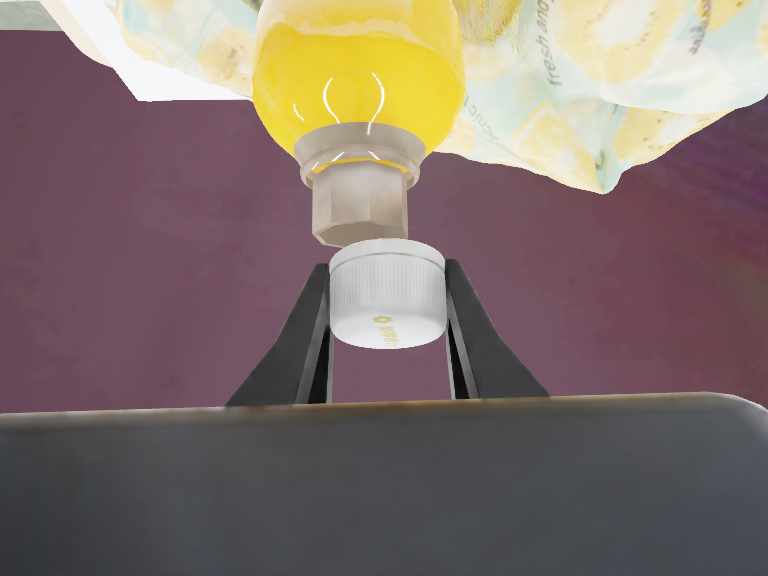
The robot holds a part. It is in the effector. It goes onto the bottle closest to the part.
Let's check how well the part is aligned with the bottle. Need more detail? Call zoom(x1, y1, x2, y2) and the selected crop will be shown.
zoom(280, 170, 520, 410)
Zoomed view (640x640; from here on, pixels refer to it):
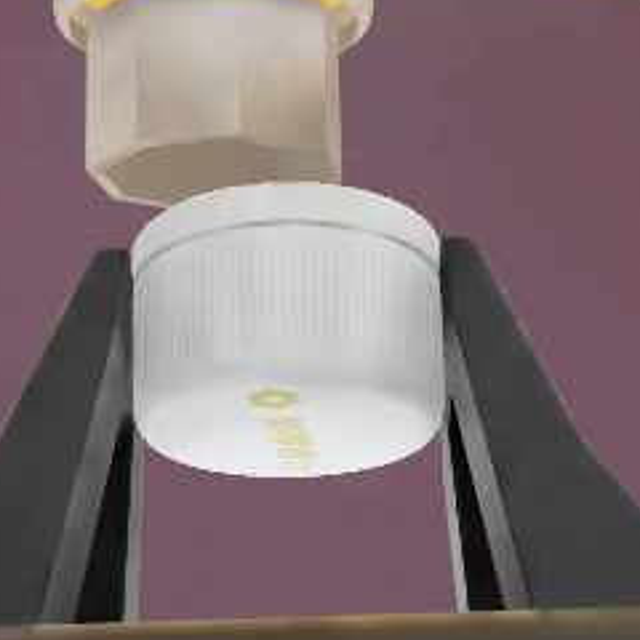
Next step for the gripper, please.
Tilt the part's back end 11° farther from the camera, pivoting on its leading end. Shift the part 7.0 mm left and 3.3 mm closer to the camera. Then push it straight on.
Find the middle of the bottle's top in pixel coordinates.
(216, 176)
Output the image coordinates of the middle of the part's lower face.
(286, 254)
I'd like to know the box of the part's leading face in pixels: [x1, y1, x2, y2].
[132, 181, 441, 315]
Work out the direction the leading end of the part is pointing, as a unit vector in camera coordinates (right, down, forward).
[-0.01, -0.92, 0.40]
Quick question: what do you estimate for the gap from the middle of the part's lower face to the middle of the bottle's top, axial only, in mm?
7.3 mm
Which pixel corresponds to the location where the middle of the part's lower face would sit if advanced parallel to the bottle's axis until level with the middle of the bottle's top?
(285, 185)
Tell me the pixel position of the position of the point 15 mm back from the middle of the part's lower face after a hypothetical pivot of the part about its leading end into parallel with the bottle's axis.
(289, 400)
